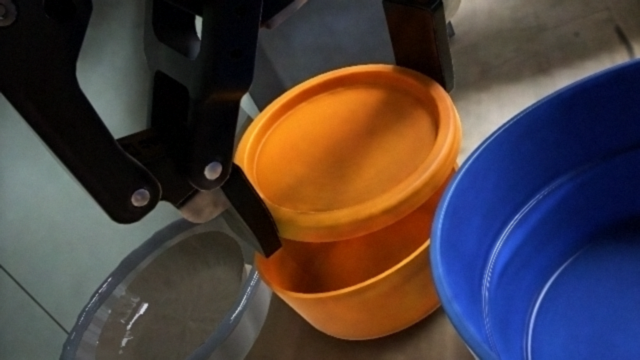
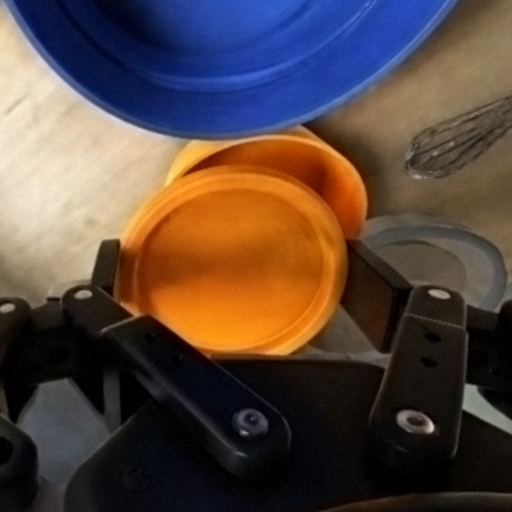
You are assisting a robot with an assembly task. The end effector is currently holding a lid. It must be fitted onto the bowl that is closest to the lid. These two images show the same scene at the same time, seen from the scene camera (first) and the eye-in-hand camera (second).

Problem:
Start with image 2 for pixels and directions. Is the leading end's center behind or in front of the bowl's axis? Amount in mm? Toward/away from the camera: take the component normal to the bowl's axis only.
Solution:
4.2 mm behind

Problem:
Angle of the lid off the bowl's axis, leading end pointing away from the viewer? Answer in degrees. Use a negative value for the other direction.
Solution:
15

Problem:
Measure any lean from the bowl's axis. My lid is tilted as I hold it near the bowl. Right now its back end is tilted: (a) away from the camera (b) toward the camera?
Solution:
b

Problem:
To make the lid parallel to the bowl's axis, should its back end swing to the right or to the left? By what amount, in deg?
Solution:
6 degrees left

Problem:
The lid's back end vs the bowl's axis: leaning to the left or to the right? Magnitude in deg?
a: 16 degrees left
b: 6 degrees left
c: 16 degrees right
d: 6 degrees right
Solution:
d
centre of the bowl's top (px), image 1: x=352, y=210
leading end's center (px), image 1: x=343, y=148
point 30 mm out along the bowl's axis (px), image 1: x=313, y=138
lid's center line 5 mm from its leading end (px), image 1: x=339, y=137
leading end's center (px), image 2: x=228, y=272
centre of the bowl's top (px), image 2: x=257, y=226
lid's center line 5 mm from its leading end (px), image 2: x=231, y=279
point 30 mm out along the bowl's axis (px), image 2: x=273, y=286
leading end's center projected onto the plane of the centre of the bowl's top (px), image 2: x=223, y=242
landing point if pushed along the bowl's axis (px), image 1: x=362, y=184

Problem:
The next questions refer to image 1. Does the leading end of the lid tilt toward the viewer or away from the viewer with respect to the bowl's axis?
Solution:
away

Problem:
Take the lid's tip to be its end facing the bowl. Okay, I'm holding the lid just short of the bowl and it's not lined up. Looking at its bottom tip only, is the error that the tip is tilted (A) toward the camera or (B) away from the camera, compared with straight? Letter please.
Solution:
B

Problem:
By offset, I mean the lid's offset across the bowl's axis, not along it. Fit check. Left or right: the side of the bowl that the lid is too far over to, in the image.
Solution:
Right

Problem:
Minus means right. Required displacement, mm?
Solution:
7.3 mm
